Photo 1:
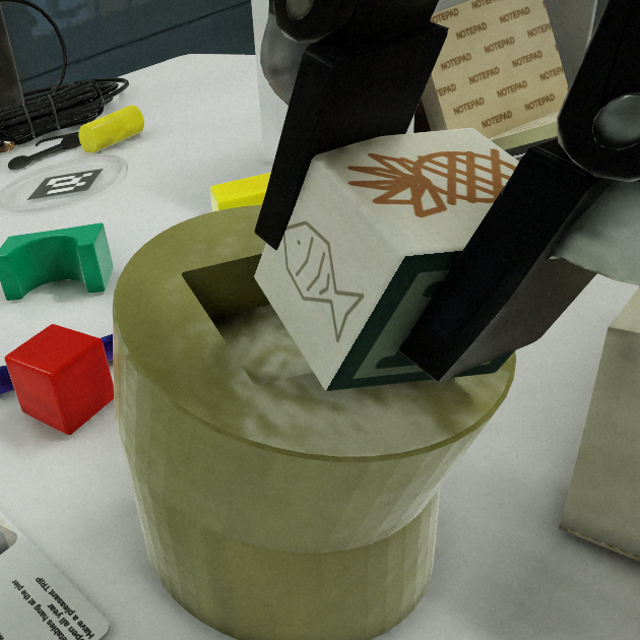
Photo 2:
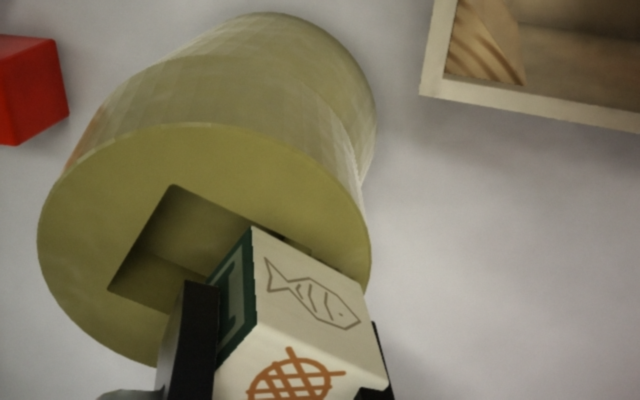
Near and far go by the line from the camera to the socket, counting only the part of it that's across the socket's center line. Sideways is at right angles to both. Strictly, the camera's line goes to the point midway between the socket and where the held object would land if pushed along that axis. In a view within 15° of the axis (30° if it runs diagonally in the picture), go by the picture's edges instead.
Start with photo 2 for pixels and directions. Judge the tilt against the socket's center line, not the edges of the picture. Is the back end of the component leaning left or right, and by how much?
Right, 4°

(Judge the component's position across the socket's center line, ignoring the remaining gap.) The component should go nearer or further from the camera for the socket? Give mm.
Nearer, 1.5 mm.

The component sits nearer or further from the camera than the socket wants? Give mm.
Further, 1.5 mm.

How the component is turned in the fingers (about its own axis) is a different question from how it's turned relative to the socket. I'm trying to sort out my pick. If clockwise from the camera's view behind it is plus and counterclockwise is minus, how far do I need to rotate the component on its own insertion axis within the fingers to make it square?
-15°

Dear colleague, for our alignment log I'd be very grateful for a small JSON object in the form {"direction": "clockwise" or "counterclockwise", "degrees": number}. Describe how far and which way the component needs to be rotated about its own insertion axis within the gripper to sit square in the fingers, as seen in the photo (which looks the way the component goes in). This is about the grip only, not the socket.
{"direction": "counterclockwise", "degrees": 15}

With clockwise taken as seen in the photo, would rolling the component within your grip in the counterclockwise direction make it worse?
No

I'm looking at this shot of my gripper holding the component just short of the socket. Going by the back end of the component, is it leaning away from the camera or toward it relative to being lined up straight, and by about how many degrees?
Toward the camera, 4°

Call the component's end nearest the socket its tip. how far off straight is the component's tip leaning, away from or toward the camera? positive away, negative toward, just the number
+4°

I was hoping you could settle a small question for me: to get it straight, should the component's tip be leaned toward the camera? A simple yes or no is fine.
Yes

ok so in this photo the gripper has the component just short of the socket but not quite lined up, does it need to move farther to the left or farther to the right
farther to the left

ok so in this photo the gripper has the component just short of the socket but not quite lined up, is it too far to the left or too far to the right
too far to the right

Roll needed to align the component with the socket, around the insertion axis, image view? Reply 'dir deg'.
ccw 5

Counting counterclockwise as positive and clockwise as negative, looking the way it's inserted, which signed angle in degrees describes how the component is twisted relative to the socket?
-5°
